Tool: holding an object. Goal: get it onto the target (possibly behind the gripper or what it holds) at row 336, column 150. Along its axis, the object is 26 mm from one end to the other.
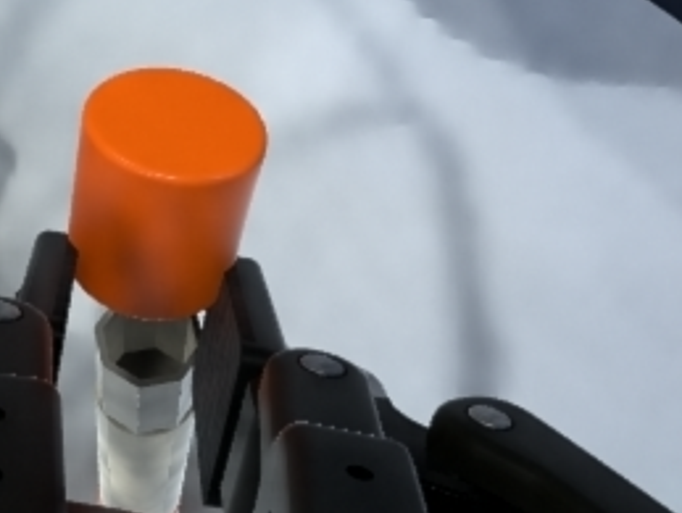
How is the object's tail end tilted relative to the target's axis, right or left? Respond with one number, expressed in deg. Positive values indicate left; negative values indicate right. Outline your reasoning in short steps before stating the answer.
Lower end at [148, 261]
20 mm back along its center line: [169, 156]
If it were straight, that would be at [150, 182]
The difference has a component of 18.5 px right
At about 7.61 px/mm, that's 18.5 / 7.61 = 2.4 mm
Its tail end leans asin(2.4 / 20) = 7° that way, so its lower end points left
So: -7
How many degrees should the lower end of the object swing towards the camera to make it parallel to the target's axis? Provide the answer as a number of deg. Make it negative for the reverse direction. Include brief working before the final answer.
Lower end at [148, 261]
20 mm back along its center line: [169, 156]
If it were straight, that would be at [150, 182]
The difference has a component of 30.1 px farther from the camera
At about 6.14 px/mm, that's 30.1 / 6.14 = 4.9 mm
Its tail end leans asin(4.9 / 20) = 14° that way, so its lower end points closer to the camera
So: -14
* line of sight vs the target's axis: 27°
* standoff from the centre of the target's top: 27.4 mm
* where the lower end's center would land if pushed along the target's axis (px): [146, 345]
